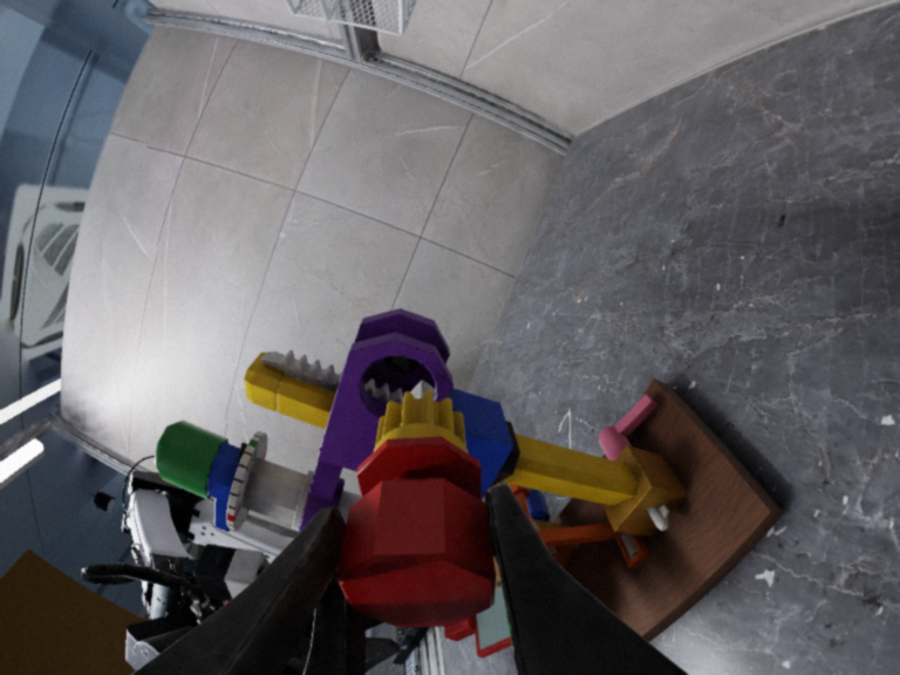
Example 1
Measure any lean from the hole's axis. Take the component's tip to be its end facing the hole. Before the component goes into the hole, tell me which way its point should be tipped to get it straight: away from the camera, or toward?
Away
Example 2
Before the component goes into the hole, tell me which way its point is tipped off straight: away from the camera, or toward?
Toward
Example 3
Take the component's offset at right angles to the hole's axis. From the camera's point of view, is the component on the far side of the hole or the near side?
The near side
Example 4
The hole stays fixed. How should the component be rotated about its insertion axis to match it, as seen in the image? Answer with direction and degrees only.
counterclockwise 19 degrees
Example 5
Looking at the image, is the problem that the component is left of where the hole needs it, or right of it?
It's right of it.
